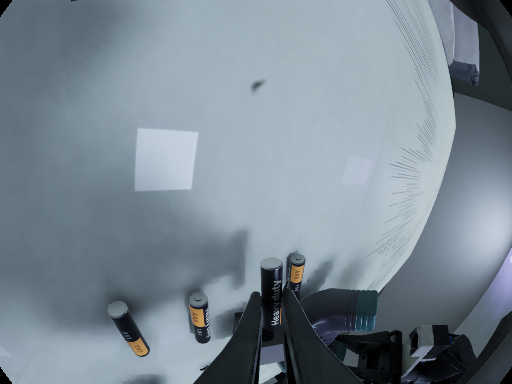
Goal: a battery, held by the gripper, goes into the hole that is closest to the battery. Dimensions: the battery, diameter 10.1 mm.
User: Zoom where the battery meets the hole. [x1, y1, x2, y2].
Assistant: [220, 260, 340, 380]
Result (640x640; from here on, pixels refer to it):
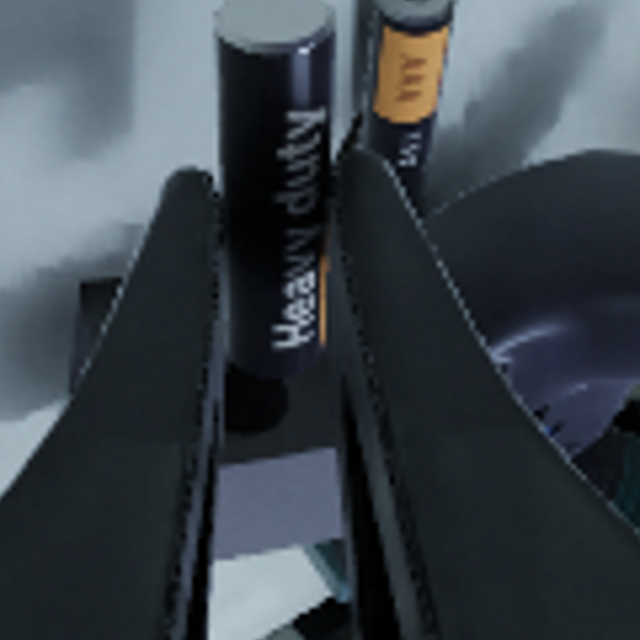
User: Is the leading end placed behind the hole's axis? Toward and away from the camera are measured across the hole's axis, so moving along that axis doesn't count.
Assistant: no
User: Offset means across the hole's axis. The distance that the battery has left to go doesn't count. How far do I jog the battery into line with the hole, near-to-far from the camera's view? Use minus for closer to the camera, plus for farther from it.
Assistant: +5 mm
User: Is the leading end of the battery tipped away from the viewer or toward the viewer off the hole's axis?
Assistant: toward
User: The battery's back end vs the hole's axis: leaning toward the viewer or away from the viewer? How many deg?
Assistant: away, 4.1°
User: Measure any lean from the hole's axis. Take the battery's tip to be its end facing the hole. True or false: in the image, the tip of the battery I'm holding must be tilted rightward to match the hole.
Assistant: False
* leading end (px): (274, 351)
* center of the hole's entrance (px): (245, 397)
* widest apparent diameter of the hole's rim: 90 px
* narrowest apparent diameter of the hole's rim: 72 px
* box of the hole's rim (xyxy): [200, 361, 289, 434]
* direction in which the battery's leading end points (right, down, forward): [0.04, 0.97, 0.26]
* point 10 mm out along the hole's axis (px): (259, 356)
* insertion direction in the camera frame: [-0.13, 0.92, 0.37]
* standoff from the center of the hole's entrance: 19 mm
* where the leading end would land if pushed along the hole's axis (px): (244, 434)
